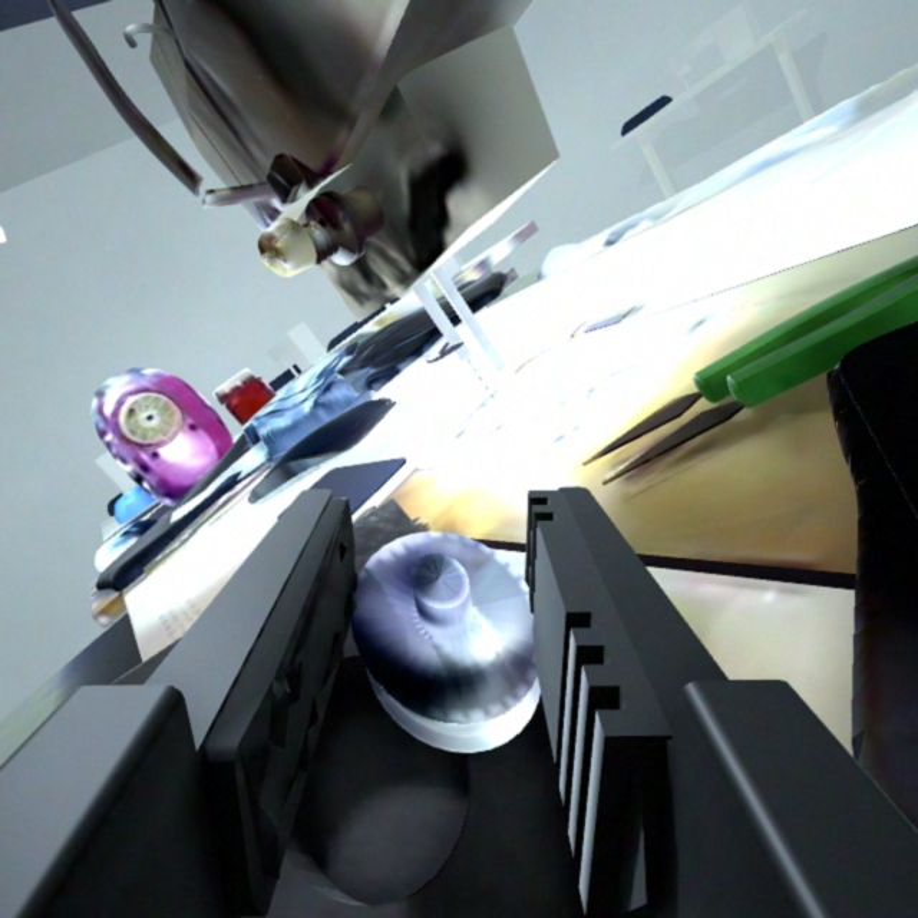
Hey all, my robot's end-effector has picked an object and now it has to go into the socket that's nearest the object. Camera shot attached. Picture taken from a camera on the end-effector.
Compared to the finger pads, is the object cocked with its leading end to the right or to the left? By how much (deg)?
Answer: Right, 1°

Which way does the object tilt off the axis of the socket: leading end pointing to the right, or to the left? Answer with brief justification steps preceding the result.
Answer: Leading end at (451, 652)
10 mm back along its center line: (449, 615)
If it were straight, that would be at (435, 618)
The difference has a component of 13.3 px to the right
At about 8.65 px/mm, that's 13.3 / 8.65 = 1.5 mm
Its tail end leans asin(1.5 / 10) = 9° that way, so its leading end points to the left
So: Left

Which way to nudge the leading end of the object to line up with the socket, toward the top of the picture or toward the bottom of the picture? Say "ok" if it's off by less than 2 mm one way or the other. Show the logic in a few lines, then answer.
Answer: Leading end at (451, 652), socket at (362, 763)
Gap along the axis ≈ 6.3 mm
Pushed straight in, it lands at (459, 669)
Its miss has a component of 89.3 px toward the top of the picture
Scale that way ≈ 8.11 px/mm
Offset = 89.3 / 8.11 = 11.0 mm
So: Down

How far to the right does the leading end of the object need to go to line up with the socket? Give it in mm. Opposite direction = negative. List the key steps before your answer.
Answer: Leading end at (451, 652), socket at (362, 763)
Gap along the axis ≈ 6.3 mm
Pushed straight in, it lands at (459, 669)
Its miss has a component of 92.3 px to the right
Scale that way ≈ 7.46 px/mm
Offset = 92.3 / 7.46 = 12.4 mm
So: -12.4

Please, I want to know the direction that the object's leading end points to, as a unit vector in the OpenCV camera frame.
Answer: [0.02, 0.67, 0.74]

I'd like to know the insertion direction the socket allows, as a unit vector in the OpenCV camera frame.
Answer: [0.17, 0.64, 0.75]

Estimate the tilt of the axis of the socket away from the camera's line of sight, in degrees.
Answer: 22°
